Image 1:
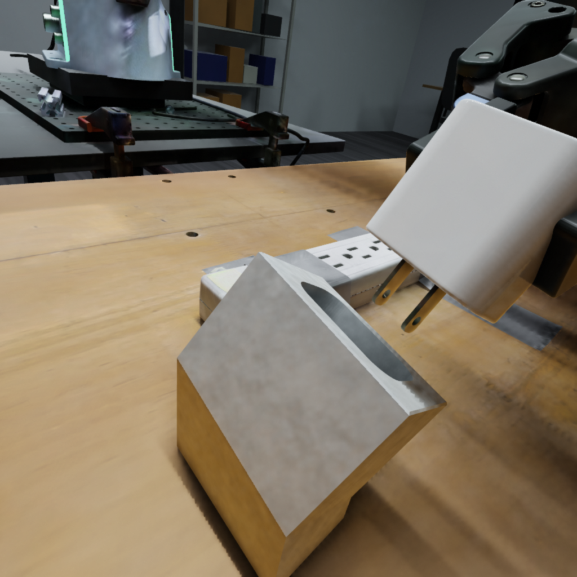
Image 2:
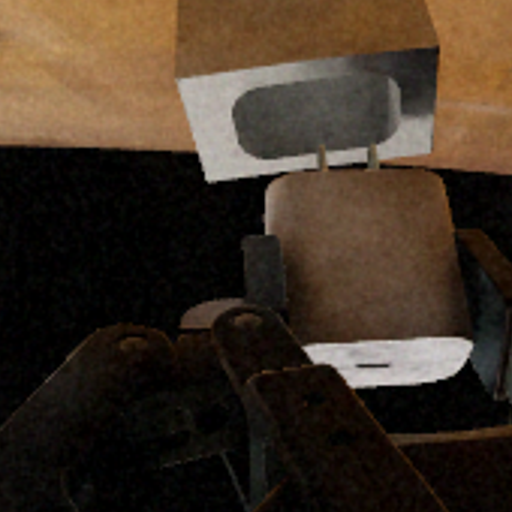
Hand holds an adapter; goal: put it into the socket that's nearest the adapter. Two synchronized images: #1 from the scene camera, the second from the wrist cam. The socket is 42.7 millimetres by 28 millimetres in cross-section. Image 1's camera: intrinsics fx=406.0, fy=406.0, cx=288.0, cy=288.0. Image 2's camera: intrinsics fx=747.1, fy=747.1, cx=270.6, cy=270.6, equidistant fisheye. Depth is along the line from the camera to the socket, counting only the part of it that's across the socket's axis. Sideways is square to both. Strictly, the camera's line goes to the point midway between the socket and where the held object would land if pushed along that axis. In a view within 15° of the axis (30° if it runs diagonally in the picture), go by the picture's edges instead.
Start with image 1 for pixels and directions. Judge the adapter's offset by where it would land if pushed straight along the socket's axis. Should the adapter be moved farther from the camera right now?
Yes
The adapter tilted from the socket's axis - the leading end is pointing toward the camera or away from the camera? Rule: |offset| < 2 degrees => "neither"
Away
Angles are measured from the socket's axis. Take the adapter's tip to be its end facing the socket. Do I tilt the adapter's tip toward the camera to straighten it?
Yes.
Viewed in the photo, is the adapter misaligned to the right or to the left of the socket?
Right
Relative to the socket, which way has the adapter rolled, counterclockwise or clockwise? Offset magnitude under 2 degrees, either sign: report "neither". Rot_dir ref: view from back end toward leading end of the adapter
Clockwise
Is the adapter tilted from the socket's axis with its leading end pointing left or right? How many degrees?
Right, 2.7 degrees
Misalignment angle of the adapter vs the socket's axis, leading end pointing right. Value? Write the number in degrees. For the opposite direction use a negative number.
2.7
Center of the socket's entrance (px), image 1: [355, 328]
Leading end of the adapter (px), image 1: [389, 316]
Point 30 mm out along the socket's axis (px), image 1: [423, 253]
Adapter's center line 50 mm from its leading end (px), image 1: [512, 170]
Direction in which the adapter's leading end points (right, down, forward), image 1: [-0.56, 0.78, 0.27]
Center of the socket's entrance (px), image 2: [317, 118]
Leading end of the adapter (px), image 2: [345, 148]
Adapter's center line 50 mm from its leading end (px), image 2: [369, 333]
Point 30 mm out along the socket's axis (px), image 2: [332, 212]
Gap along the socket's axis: 0.0101 m
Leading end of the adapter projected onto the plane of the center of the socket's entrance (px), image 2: [340, 119]
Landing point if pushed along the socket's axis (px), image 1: [367, 341]
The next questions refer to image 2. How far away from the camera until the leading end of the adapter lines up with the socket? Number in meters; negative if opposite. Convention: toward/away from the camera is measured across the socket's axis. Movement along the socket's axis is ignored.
-0.0017
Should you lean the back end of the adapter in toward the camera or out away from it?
toward
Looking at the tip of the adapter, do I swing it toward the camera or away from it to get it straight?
Away
